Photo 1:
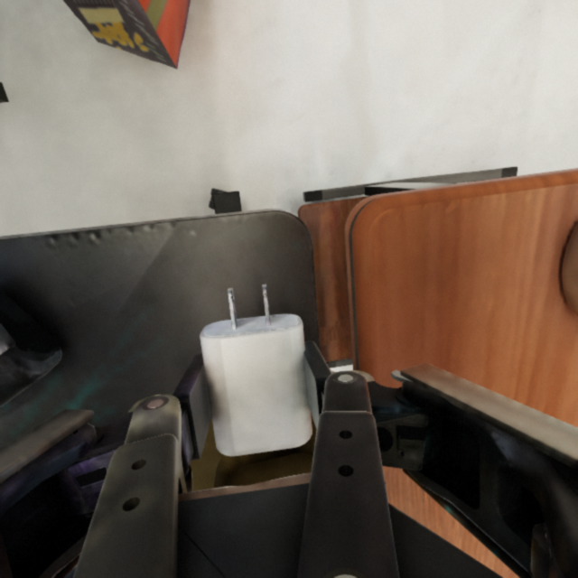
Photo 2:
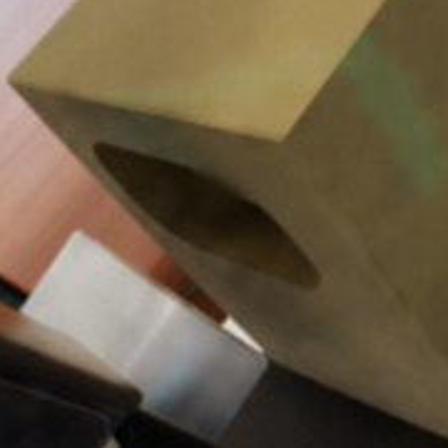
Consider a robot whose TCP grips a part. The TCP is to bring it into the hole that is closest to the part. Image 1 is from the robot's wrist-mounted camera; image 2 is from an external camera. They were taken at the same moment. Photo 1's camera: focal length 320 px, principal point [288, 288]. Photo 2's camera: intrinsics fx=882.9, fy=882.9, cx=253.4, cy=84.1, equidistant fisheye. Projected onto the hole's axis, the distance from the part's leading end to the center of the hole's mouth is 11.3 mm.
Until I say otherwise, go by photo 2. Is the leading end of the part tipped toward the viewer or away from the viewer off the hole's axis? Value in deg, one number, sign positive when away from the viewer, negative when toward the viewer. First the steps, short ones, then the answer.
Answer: If it were straight, the part would be seen about 80° from end-on
It's seen about 91° from end-on
Its back end leans 91 - 80 = 11° away from the viewer, so its leading end points toward the viewer
Answer: -11
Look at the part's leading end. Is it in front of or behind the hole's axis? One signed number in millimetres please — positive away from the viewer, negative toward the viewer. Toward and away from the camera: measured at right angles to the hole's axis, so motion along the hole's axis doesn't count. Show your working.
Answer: Photo 2: leading end at [169, 291], hole at [200, 215]
Photo 1: leading end at [264, 433], hole at [266, 466]
Let g be the gap along the axis, d the offset away from photo 2's camera, and s the offset to the right in photo 2
s ≈ 3.2 mm
In photo 2 it looks 12.2 mm out along the axis: 0.97 g + 0.26 d = 12.2
In photo 1 it looks 3.0 mm across the axis (right is positive): 0.89 d - 0.46 s = 3.0
Solving: g = 11.2 mm, d = 5.0 mm
Answer: +5.0
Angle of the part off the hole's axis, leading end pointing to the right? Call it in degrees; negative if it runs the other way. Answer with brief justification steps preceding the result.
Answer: Leading end at [169, 291]
10 mm back along its center line: [132, 345]
If it were straight, that would be at [130, 343]
The difference has a component of 3.2 px to the right
At about 6.66 px/mm, that's 3.2 / 6.66 = 0.5 mm
Its back end leans asin(0.5 / 10) = 3° that way, so its leading end points to the left
Answer: -3
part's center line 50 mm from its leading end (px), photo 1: [251, 316]
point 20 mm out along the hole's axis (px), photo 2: [119, 320]
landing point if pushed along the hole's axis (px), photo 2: [212, 234]
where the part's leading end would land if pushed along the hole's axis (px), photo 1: [270, 454]
